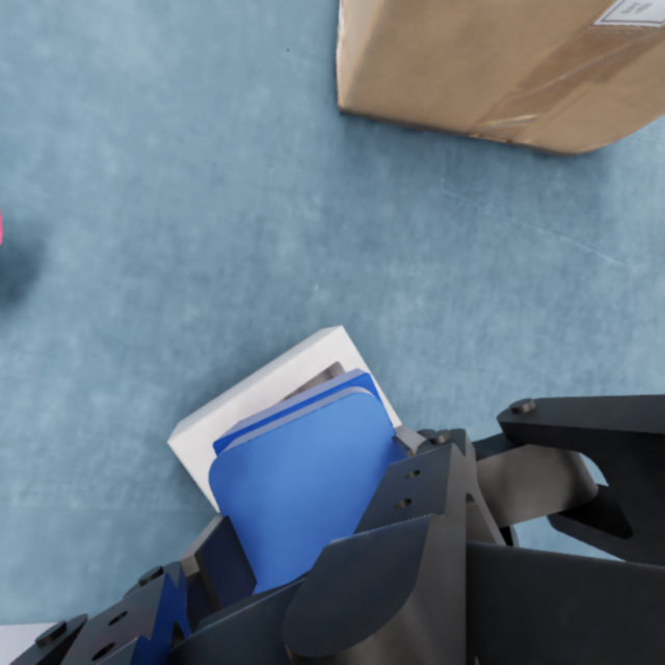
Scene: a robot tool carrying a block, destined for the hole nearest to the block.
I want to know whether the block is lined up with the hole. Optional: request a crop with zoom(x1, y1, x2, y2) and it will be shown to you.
zoom(170, 320, 470, 620)
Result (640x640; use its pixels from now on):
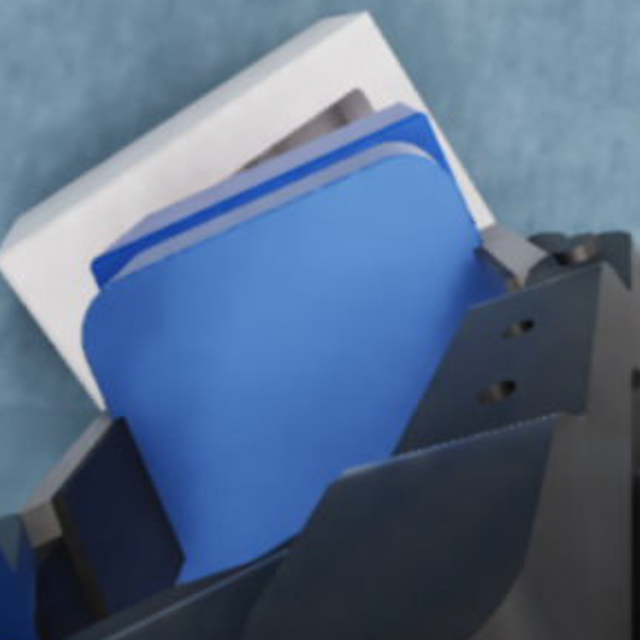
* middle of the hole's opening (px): [321, 273]
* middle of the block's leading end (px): [331, 290]
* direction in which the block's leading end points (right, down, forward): [-0.02, 0.06, 1.00]
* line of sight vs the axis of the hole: 22°
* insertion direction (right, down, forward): [-0.30, 0.04, 0.95]
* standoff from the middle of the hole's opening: 0.0145 m
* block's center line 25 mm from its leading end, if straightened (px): [368, 329]
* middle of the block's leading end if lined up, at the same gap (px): [338, 291]
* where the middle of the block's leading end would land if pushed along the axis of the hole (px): [314, 272]

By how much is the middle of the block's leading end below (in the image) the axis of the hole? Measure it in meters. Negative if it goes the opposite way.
-0.0004

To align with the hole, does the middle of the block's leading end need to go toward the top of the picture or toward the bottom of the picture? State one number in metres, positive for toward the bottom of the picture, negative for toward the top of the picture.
0.0004

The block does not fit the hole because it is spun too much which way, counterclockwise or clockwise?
clockwise

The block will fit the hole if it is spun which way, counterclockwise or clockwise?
counterclockwise

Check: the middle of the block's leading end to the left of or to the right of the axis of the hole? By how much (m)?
0.0016 m left

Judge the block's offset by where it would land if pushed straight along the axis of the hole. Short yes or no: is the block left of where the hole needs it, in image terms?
Yes

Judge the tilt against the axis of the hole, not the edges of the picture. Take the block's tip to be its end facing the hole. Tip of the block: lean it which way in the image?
Left

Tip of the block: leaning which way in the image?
Right
